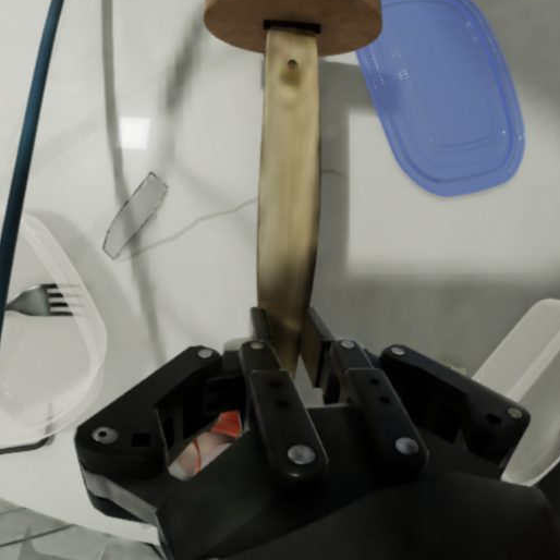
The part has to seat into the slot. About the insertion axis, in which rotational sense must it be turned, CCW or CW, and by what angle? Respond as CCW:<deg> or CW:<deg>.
CCW:5
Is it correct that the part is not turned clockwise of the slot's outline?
No
